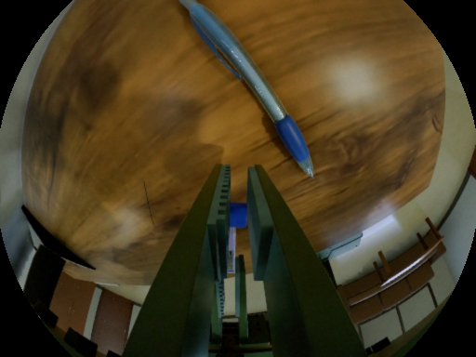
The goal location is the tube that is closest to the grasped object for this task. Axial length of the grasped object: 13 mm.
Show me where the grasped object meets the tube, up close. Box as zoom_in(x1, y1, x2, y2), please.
zoom_in(200, 180, 300, 280)
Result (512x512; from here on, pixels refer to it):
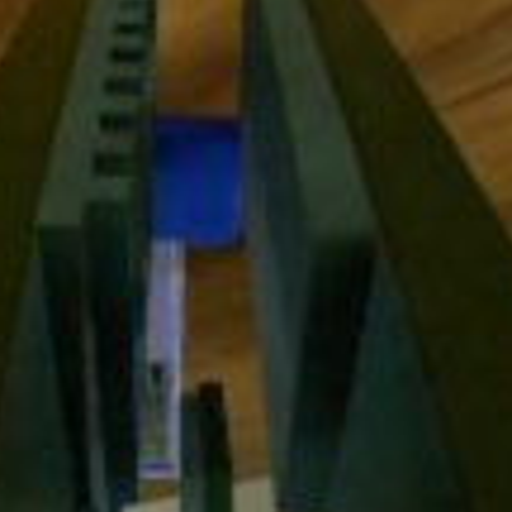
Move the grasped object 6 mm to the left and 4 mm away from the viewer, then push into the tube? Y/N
No. Swing the grasped object's rear end 17° toward the viewer, pivoting on its leading end. Roll it 3° anticlockwise, as seen from its rear end. Then make that move, and push it straight in.
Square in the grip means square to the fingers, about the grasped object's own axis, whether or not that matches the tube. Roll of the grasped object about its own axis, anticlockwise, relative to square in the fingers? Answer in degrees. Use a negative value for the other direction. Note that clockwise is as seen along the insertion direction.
-2
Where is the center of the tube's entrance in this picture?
(136, 255)
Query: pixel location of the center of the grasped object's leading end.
(191, 232)
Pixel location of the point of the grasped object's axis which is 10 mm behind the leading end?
(193, 150)
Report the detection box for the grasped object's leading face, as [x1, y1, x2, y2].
[145, 221, 237, 244]
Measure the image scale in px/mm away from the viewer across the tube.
7.1
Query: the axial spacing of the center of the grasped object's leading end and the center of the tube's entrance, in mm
10
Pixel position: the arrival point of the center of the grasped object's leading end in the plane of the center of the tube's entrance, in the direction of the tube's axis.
(190, 286)
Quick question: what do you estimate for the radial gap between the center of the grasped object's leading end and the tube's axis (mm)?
7
